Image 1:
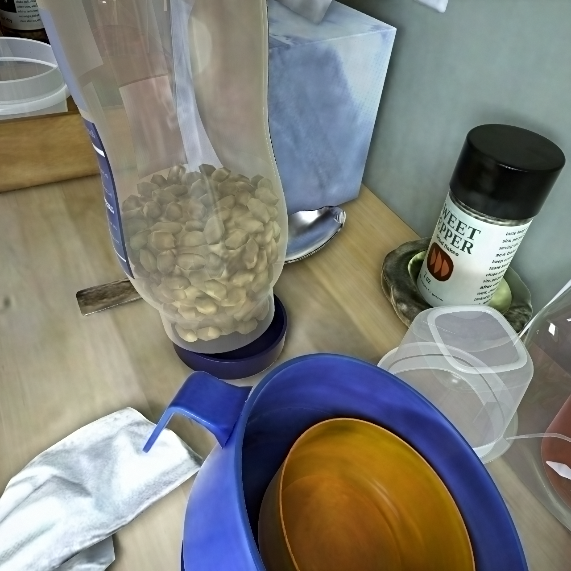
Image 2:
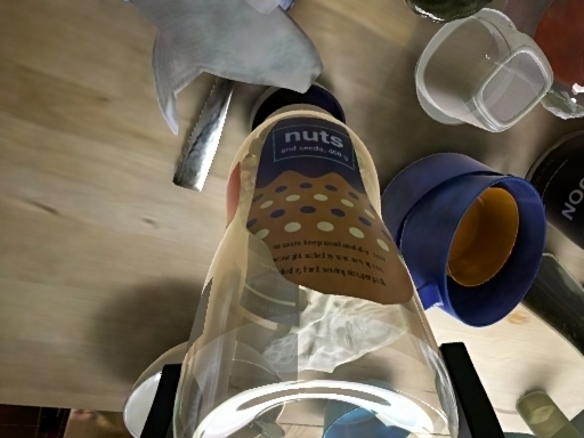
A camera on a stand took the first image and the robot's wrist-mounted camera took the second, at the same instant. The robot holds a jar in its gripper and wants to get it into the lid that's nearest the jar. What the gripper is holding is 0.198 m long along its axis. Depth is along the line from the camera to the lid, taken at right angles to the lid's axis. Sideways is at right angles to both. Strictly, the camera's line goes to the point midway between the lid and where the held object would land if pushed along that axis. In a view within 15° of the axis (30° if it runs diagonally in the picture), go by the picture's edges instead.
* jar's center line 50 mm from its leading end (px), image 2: [301, 183]
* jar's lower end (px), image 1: [219, 313]
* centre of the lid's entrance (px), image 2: [299, 132]
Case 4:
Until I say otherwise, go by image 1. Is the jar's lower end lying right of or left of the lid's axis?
left
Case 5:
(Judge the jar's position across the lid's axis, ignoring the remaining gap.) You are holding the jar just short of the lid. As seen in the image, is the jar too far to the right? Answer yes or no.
No
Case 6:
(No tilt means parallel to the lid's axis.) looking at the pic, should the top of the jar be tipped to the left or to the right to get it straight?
right
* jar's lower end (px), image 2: [300, 147]
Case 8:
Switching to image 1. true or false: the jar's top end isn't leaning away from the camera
false
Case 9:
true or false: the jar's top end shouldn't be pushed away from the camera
true
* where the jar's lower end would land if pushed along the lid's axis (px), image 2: [298, 143]
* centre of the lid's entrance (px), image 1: [229, 316]
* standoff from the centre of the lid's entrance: 8 mm
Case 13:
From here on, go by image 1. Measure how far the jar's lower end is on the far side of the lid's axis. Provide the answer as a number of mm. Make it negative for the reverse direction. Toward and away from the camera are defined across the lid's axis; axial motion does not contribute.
-5
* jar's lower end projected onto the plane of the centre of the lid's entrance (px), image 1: [219, 322]
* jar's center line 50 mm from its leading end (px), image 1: [205, 237]
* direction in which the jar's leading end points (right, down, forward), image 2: [0.00, -0.56, 0.83]
